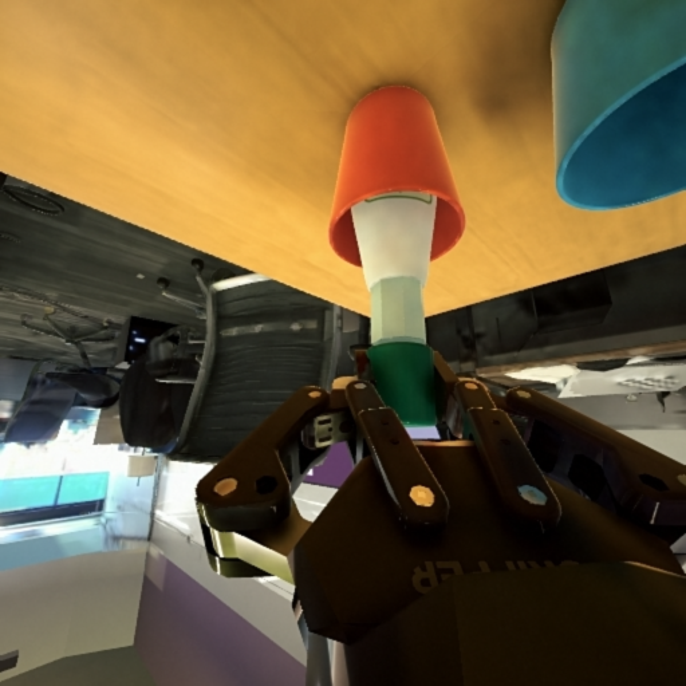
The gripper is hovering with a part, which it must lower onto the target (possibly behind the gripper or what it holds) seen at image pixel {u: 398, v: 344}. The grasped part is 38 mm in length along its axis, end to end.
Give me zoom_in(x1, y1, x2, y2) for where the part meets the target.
zoom_in(320, 310, 460, 450)
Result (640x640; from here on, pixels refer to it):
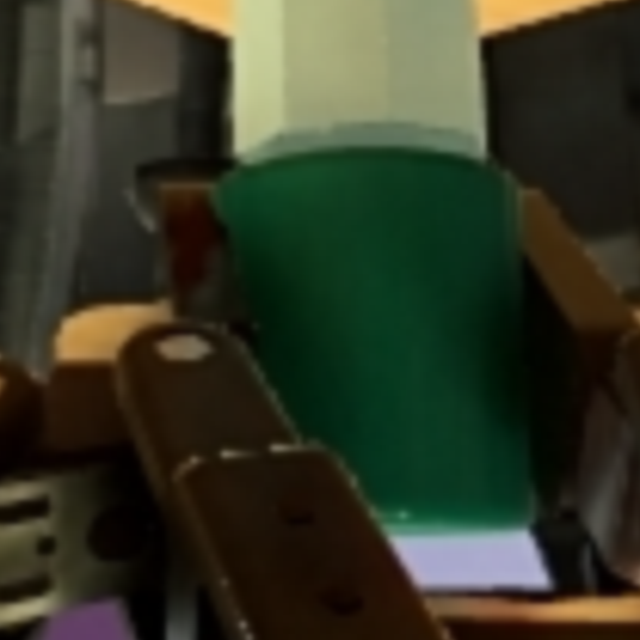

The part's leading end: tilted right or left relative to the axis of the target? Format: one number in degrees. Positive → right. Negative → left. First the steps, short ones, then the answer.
Leading end at x=362, y=185
30 mm back along its center line: x=369, y=452
If it were straight, that would be at x=375, y=452
The difference has a component of 6.1 px left
At about 9.44 px/mm, that's 6.1 / 9.44 = 0.6 mm
Its back end leans asin(0.6 / 30) = 1° that way, so its leading end points right
Final answer: 1

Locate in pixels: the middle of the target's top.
x=361, y=158

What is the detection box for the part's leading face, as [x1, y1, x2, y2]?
[211, 141, 520, 222]

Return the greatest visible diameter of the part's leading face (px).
309 px

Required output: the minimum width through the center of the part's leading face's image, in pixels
81 px

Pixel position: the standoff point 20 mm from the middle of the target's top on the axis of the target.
x=369, y=328

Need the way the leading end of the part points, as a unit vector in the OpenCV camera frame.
[0.03, -0.96, 0.29]

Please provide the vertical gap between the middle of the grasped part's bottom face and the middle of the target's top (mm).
3.8 mm

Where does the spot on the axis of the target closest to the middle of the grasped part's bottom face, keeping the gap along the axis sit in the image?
x=362, y=189

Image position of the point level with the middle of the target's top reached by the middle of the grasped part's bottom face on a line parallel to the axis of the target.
x=361, y=154
